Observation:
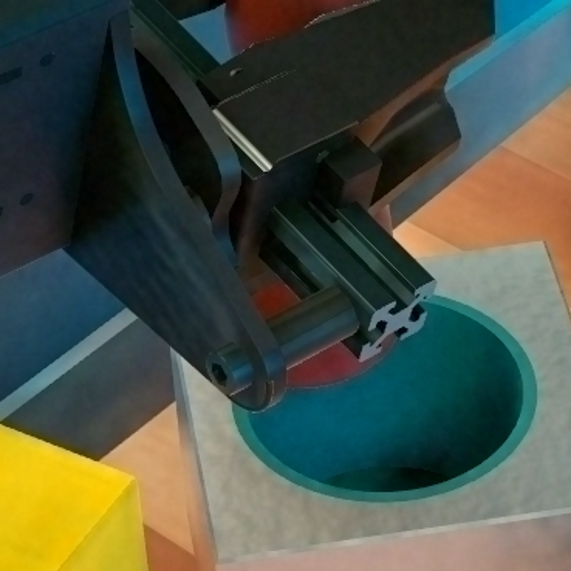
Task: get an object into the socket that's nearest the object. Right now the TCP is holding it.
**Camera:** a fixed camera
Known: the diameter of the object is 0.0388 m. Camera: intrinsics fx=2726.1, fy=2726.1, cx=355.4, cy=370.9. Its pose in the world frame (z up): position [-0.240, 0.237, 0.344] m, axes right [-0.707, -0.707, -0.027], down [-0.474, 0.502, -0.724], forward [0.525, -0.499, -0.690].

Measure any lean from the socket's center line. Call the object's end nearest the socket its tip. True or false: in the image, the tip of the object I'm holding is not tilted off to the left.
False
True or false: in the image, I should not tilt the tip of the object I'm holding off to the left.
True
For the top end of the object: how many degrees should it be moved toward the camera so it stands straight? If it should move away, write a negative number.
-3°
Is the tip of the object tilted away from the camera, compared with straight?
Yes
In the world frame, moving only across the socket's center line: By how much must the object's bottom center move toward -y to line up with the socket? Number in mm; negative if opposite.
5.5
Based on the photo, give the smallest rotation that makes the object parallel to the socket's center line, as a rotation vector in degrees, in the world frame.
[-6, 10, 0]
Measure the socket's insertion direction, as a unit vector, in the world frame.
[0.00, 0.00, -1.00]
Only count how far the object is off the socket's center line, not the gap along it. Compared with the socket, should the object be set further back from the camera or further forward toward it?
Further forward
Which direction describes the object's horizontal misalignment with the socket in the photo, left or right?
Left
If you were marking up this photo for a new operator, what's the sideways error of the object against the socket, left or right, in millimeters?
Left, 15.7 mm
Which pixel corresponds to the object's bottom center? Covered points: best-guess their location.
(277,299)
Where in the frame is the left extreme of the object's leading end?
(151,287)
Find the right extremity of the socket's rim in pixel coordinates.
(523,385)
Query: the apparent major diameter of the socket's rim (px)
278 px
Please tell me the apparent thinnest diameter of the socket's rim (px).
193 px
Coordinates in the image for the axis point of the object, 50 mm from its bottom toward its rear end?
(330,48)
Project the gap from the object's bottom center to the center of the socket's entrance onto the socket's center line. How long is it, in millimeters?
12.2 mm
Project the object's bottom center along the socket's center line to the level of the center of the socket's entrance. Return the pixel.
(281,357)
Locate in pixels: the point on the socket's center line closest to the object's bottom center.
(382,333)
